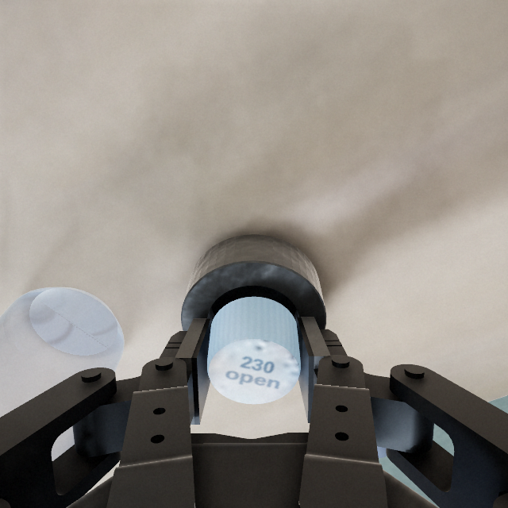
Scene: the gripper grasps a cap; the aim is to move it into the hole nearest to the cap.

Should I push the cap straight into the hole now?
No. Move the cap 2 mm to the near side. Then push it straight in.
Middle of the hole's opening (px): (253, 324)
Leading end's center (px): (254, 330)
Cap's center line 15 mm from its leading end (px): (253, 358)
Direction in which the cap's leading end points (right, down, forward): [0.00, -0.50, 0.87]
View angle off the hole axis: 39.5°
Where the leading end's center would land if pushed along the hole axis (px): (254, 328)
